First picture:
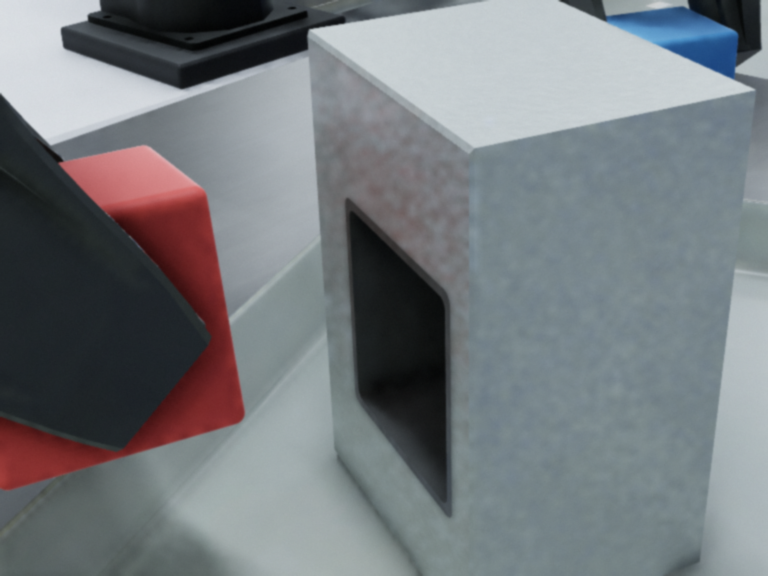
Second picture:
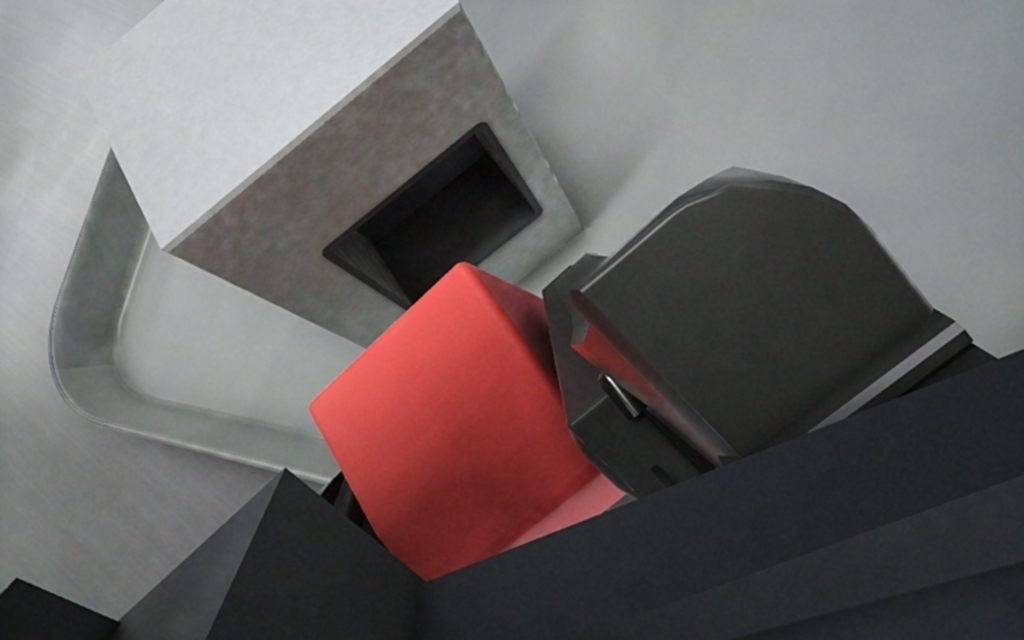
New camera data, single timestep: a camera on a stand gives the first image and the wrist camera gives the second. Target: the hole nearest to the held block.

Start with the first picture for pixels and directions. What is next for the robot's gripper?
Roll the held block 9° clockwise, as seen from its back end. Move the held block 1.99 cm down in the image and 0.13 cm toward the camera. Then guide it straight in.

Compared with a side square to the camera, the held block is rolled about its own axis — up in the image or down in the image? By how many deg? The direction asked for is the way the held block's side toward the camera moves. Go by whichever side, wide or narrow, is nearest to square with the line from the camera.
Down, 19°

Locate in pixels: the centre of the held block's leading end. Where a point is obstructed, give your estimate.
[197, 276]

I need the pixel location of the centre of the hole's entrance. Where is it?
[396, 353]

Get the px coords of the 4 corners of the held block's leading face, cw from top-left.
[150, 142], [207, 186], [249, 424], [189, 348]

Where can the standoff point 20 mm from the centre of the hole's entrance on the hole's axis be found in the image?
[283, 383]

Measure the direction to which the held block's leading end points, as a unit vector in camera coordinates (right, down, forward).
[0.91, -0.24, 0.33]

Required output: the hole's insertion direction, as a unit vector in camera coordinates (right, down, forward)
[0.91, -0.22, 0.34]

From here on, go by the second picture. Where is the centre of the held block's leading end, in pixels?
[440, 347]

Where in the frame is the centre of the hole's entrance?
[444, 230]

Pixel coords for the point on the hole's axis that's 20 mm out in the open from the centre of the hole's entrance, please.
[493, 298]

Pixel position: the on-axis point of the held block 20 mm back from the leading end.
[500, 439]

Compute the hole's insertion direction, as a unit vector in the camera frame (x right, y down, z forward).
[-0.54, -0.74, 0.40]

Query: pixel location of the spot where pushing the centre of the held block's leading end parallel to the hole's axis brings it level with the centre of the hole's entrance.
[365, 234]

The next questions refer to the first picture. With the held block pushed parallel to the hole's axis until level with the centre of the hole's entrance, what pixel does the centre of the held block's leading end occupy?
[365, 238]

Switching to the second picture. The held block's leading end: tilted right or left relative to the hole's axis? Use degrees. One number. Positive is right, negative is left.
0
